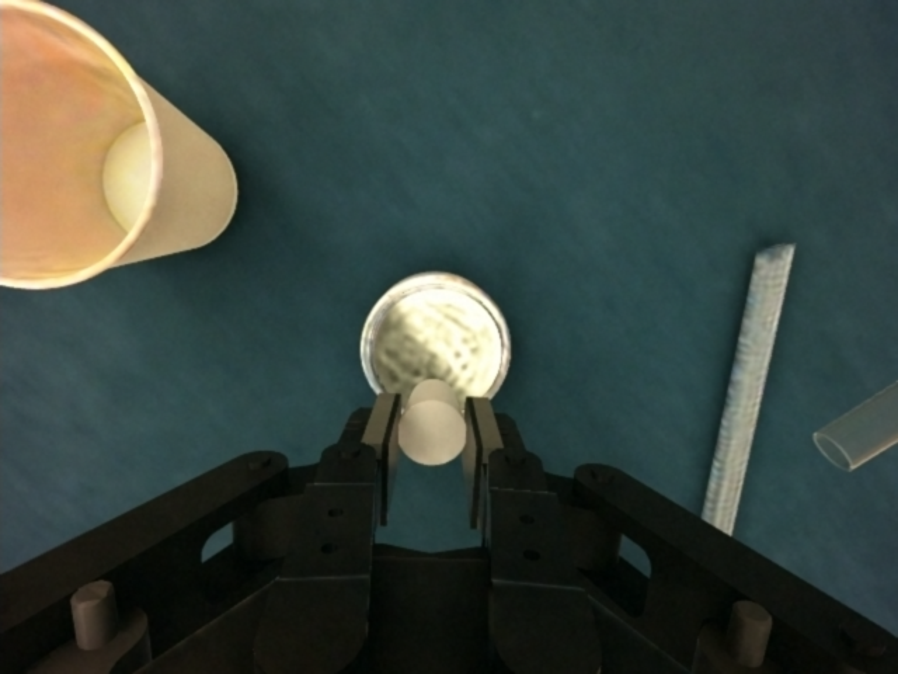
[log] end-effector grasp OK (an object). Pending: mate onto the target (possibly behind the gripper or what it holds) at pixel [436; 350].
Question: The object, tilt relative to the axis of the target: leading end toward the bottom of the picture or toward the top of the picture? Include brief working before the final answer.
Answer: Leading end at (433, 399)
20 mm back along its center line: (432, 425)
If it were straight, that would be at (433, 417)
The difference has a component of 7.7 px toward the bottom of the picture
At about 3.15 px/mm, that's 7.7 / 3.15 = 2.4 mm
Its tail end leans asin(2.4 / 20) = 7° that way, so its leading end points toward the top of the picture
=> up

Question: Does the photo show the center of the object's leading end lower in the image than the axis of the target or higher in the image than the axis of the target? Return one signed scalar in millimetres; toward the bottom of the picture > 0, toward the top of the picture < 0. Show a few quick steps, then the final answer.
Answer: Leading end at (433, 399), target at (436, 350)
Gap along the axis ≈ 32.0 mm
Pushed straight on, it lands at (432, 376)
Its miss has a component of 25.8 px toward the bottom of the picture
Scale that way ≈ 2.44 px/mm
Offset = 25.8 / 2.44 = 10.6 mm
=> 10.6

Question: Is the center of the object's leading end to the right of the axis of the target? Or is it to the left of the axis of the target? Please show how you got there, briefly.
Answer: Leading end at (433, 399), target at (436, 350)
Gap along the axis ≈ 32.0 mm
Pushed straight on, it lands at (432, 376)
Its miss has a component of 4.3 px left
Scale that way ≈ 2.49 px/mm
Offset = 4.3 / 2.49 = 1.7 mm
=> left

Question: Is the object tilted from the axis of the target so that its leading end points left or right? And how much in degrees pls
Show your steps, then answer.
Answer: Leading end at (433, 399)
20 mm back along its center line: (432, 425)
If it were straight, that would be at (433, 417)
The difference has a component of 1.4 px left
At about 3.29 px/mm, that's 1.4 / 3.29 = 0.4 mm
Its tail end leans asin(0.4 / 20) = 1° that way, so its leading end points right
=> right, 1°
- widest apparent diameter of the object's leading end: 45 px
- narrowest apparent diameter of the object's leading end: 41 px
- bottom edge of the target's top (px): (436, 416)
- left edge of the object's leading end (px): (410, 399)
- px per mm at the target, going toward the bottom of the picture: 2.5
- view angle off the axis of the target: 11°
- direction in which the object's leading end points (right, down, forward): [-0.02, -0.28, 0.96]
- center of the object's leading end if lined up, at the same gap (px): (437, 368)
